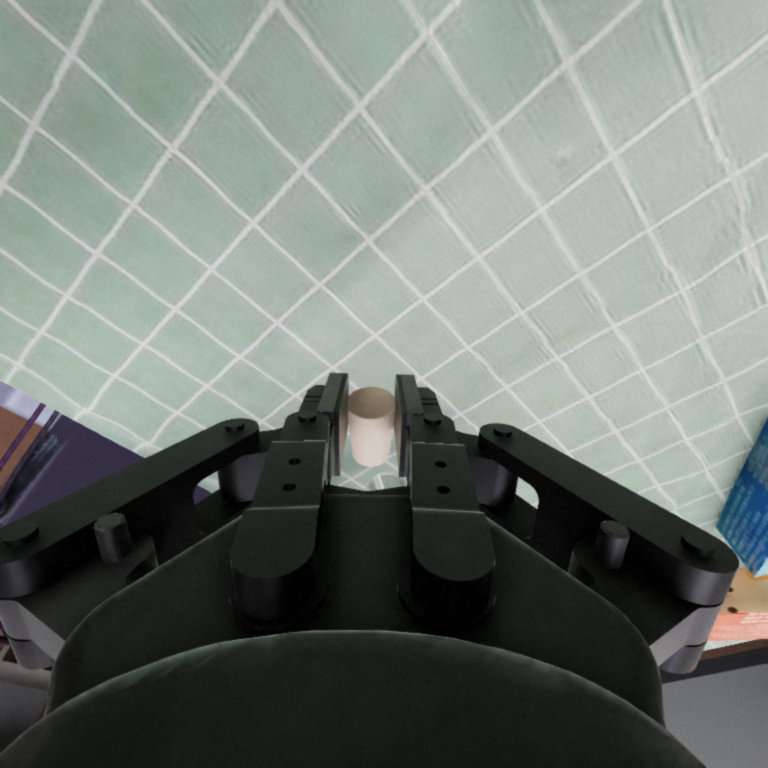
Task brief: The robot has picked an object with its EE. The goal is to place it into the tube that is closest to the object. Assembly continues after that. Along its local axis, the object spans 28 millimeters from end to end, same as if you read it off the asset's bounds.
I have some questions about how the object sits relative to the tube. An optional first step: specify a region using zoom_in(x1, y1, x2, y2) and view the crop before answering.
zoom_in(280, 340, 450, 510)
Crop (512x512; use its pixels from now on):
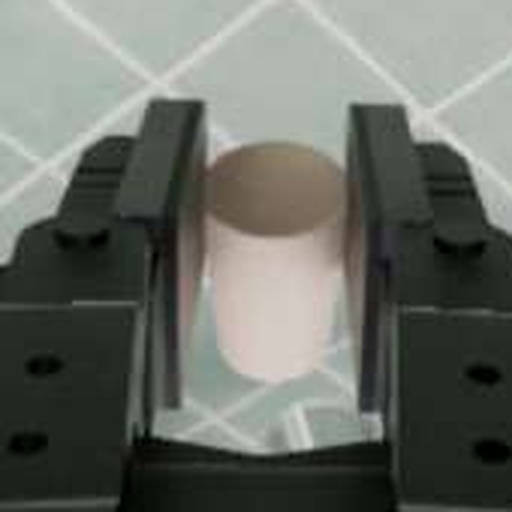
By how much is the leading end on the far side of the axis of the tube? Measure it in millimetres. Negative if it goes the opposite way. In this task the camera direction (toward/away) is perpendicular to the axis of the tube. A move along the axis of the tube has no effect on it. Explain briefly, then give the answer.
Leading end at (273,340), tube at (319,449)
Gap along the axis ≈ 25.9 mm
Pushed straight in, it lands at (305,450)
Its miss has a component of 3.7 px farther from the camera
Scale that way ≈ 5.55 px/mm
Offset = 3.7 / 5.55 = 0.7 mm
=> 0.7
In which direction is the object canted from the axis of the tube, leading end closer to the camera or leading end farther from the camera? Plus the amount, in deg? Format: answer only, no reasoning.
Closer, 1°
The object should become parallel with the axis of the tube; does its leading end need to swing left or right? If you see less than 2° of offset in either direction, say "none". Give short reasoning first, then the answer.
Leading end at (273,340)
20 mm back along its center line: (274,232)
If it were straight, that would be at (244,241)
The difference has a component of 31.6 px right
At about 7.87 px/mm, that's 31.6 / 7.87 = 4.0 mm
Its tail end leans asin(4.0 / 20) = 12° that way, so its leading end points left
=> Right
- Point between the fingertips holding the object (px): (275,196)
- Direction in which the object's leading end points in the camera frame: [-0.03, 0.79, 0.61]
